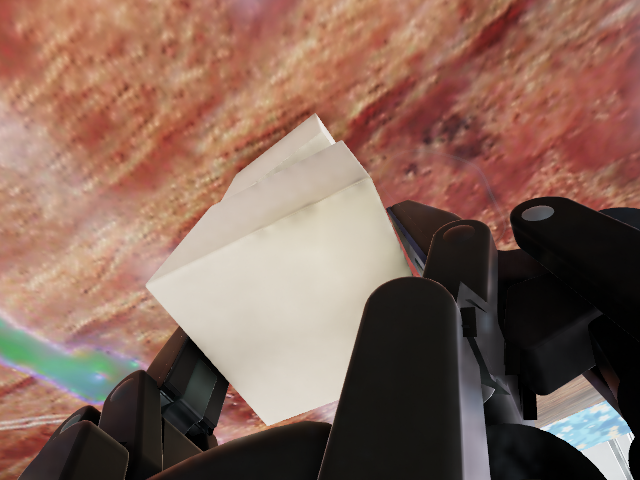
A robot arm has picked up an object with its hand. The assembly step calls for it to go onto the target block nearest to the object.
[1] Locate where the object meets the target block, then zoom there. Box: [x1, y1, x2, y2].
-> [120, 20, 470, 370]
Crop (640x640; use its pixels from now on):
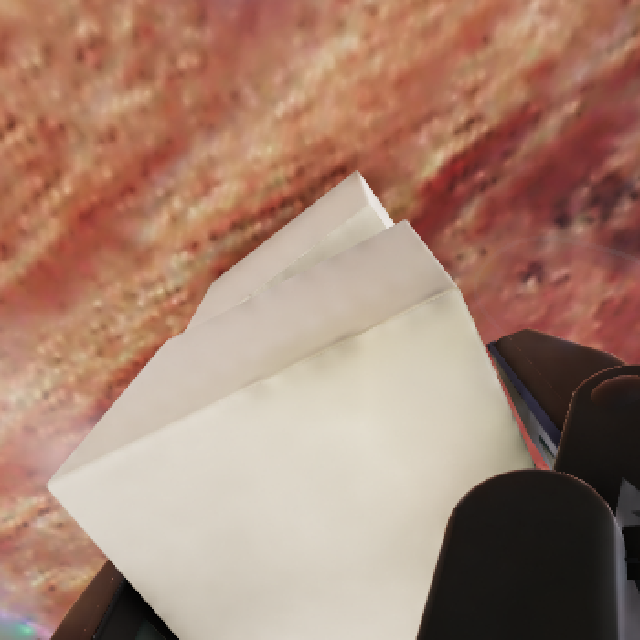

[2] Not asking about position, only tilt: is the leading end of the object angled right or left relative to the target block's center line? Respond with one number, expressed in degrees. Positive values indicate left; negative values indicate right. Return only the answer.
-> -2

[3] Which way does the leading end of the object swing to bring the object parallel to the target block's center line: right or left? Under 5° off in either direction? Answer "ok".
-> ok

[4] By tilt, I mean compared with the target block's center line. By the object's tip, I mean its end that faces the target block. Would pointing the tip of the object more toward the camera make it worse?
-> No

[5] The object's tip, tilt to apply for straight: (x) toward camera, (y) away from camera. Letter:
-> x

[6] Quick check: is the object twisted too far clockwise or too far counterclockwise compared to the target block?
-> clockwise

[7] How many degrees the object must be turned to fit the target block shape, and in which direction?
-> 10° counterclockwise

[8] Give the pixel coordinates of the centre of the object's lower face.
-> [343, 393]

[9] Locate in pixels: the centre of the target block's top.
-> [343, 378]

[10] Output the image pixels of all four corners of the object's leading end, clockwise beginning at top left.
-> [164, 341], [406, 217], [505, 440], [294, 531]

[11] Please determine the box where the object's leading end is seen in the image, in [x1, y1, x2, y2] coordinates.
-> [164, 217, 505, 531]

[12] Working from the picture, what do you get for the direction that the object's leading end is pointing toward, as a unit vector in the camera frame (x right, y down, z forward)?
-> [-0.03, -0.42, 0.91]

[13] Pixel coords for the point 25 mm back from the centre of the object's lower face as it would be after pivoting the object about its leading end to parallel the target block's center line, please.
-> [347, 451]

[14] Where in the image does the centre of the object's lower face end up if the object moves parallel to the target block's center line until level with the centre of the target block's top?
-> [342, 377]
